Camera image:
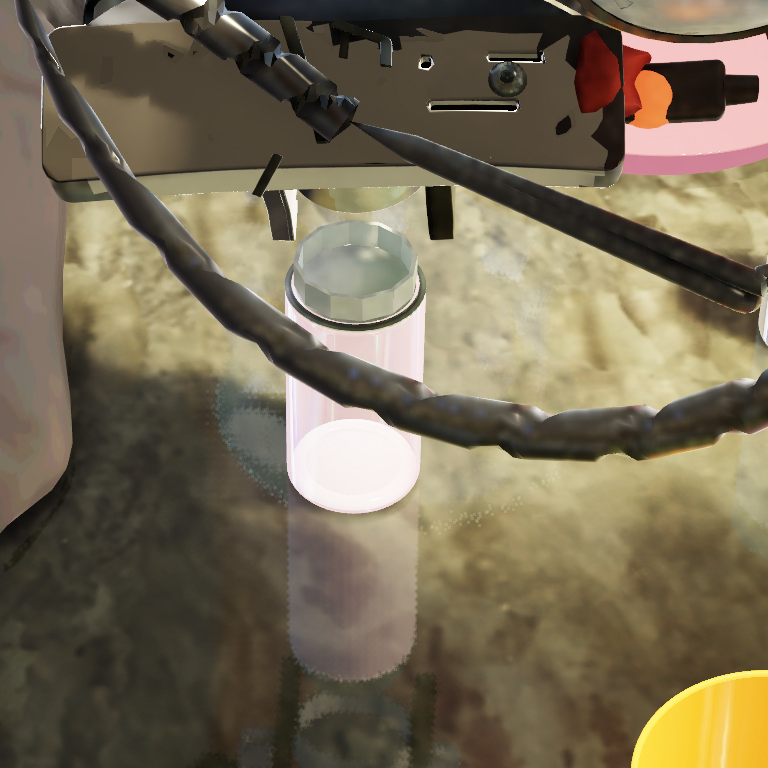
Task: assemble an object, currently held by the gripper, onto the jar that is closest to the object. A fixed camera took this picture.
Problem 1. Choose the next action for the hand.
Swing the object's tail end 5° right and 10° away from the camera, pivoting on its bottom. Move the object 1 mm left and 2 mm towards the camera. Then push it straight on.
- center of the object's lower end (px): [360, 157]
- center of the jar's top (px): [355, 258]
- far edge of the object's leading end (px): [360, 103]
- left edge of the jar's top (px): [293, 257]
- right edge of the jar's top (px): [417, 259]
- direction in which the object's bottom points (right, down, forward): [0.07, 0.61, 0.79]
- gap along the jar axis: 37 mm
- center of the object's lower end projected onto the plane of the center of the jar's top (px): [359, 254]
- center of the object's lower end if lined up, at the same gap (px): [356, 162]
